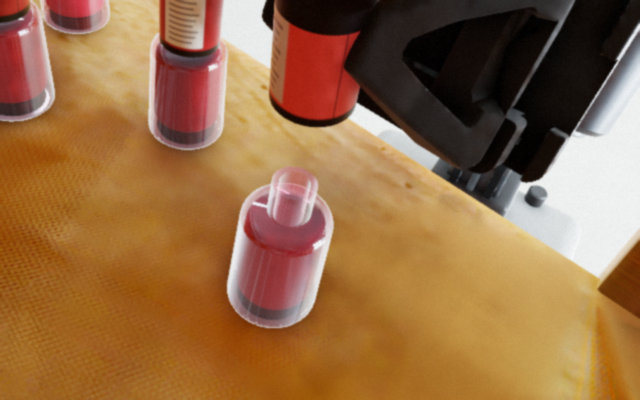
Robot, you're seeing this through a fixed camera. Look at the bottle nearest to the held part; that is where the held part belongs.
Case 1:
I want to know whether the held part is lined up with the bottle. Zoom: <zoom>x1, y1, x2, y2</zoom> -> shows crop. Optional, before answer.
<zoom>190, 0, 540, 350</zoom>
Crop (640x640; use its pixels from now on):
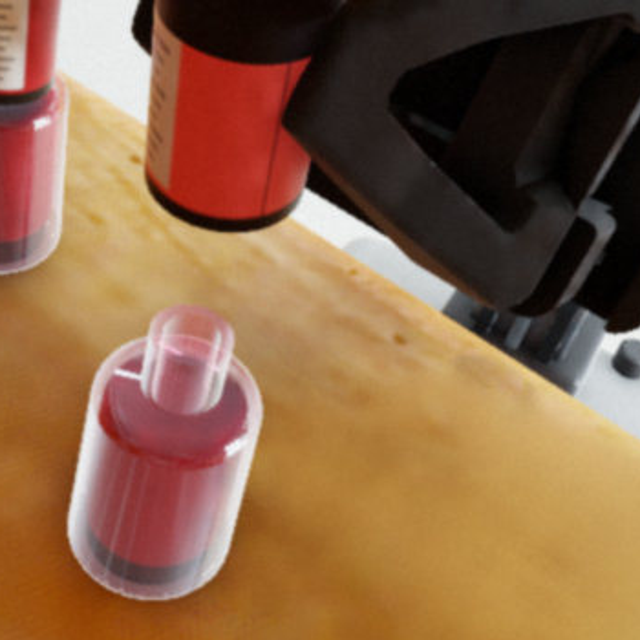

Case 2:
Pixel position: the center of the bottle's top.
(192, 334)

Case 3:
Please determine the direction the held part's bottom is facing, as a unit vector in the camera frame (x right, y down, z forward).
[-0.11, 0.63, 0.77]

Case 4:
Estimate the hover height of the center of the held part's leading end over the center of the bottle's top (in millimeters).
30

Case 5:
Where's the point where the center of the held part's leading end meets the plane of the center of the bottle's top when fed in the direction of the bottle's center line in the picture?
(190, 331)

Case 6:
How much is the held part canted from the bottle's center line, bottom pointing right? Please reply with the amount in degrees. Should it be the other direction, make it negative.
3

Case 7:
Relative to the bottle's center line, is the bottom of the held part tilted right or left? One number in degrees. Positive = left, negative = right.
-3

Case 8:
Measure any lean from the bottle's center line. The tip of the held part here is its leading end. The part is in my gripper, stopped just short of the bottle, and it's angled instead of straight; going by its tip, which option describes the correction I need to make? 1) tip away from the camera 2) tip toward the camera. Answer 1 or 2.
2

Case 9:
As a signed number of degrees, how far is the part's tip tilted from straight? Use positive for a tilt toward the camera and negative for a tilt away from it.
-4°
